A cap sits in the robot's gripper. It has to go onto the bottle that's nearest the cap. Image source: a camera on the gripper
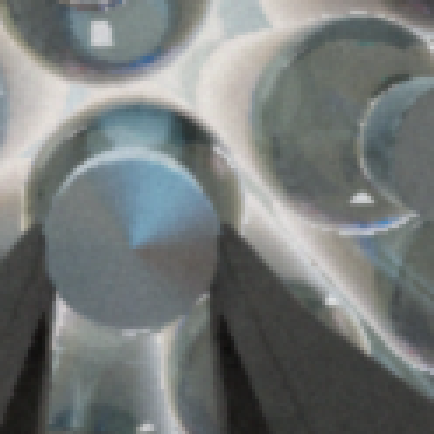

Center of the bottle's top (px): (132, 278)
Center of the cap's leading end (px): (131, 224)
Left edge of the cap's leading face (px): (53, 221)
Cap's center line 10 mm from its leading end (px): (131, 237)
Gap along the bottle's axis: 5 mm
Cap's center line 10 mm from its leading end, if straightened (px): (130, 239)
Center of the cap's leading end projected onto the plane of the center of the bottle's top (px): (131, 218)
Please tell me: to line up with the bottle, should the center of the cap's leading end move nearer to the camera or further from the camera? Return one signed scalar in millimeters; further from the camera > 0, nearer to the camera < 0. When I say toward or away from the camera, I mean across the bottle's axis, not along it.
12
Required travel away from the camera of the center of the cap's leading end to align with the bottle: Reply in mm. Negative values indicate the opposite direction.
12
